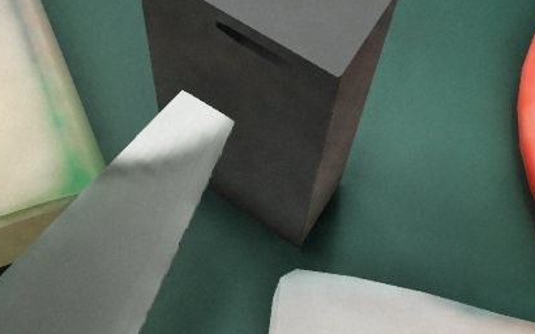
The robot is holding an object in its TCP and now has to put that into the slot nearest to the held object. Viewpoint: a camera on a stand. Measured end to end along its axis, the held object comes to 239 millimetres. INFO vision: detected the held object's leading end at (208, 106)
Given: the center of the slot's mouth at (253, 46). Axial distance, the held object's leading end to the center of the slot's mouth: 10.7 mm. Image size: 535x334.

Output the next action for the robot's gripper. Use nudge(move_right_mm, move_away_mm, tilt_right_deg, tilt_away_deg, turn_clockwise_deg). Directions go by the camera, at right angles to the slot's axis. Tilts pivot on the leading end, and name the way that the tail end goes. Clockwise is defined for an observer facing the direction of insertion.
nudge(0.0, 0.0, -4, -2, 0)

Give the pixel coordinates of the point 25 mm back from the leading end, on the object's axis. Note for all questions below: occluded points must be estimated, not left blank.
(99, 279)

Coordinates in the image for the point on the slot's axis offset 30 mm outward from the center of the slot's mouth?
(117, 228)

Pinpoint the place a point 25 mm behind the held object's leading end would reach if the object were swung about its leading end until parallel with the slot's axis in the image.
(86, 269)

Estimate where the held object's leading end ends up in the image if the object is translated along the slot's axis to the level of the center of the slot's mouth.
(252, 46)
